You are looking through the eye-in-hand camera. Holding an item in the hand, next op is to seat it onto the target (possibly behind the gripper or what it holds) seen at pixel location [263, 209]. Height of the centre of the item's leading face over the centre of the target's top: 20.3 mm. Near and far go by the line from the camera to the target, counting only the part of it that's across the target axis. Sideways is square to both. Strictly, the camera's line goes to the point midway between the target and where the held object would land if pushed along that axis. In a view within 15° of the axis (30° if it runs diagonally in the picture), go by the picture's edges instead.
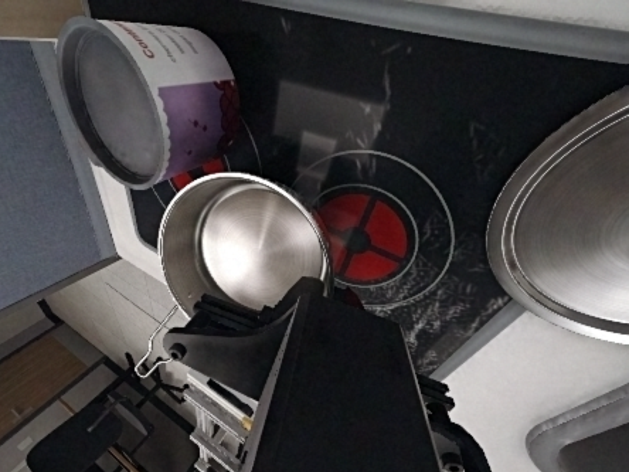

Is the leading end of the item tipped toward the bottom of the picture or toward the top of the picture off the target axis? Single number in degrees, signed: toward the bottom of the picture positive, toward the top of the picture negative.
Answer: 2
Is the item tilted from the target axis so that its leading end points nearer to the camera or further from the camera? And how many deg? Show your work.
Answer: Leading end at (258, 255)
30 mm back along its center line: (235, 274)
If it were straight, that would be at (227, 282)
The difference has a component of 9.8 px nearer to the camera
At about 1.15 px/mm, that's 9.8 / 1.15 = 8.5 mm
Its back end leans asin(8.5 / 30) = 16° that way, so its leading end points further from the camera
Final answer: 16° further
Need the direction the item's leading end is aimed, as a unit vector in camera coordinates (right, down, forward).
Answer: [0.36, -0.38, 0.86]
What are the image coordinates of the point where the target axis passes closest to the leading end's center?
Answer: (245, 222)
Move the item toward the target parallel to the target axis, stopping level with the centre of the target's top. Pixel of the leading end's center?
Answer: (275, 240)
